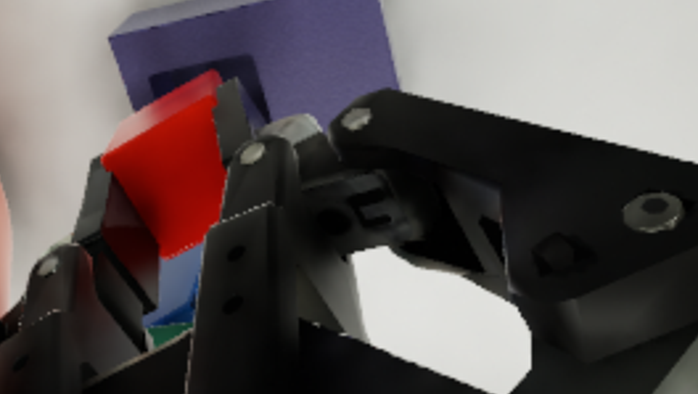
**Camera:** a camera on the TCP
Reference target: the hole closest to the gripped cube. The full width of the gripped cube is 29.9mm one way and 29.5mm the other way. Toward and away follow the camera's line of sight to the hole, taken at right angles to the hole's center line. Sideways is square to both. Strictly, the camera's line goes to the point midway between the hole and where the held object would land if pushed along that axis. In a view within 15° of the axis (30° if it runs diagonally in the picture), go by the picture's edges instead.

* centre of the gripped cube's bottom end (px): (194, 141)
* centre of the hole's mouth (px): (213, 113)
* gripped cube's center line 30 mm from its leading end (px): (186, 183)
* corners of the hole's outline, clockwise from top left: (146, 74), (251, 52), (281, 152), (178, 169)
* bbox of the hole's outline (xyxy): [146, 52, 281, 169]
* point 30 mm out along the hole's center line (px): (188, 165)
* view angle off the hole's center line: 28°
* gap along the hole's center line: 17 mm
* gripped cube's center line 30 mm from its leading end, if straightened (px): (163, 203)
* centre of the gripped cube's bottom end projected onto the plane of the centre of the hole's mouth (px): (207, 114)

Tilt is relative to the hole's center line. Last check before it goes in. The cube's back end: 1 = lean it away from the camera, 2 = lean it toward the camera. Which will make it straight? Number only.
1

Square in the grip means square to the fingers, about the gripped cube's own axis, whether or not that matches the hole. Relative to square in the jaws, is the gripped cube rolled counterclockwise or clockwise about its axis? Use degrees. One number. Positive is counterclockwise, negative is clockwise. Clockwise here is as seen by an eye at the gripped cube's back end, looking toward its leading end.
1

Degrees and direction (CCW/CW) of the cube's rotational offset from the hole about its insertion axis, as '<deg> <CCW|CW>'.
15 CCW

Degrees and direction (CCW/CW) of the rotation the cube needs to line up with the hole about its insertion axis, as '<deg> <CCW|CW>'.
15 CW

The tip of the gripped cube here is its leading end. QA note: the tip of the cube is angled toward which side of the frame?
Left

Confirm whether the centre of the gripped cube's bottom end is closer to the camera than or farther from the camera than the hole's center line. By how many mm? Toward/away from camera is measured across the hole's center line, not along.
farther, 1 mm
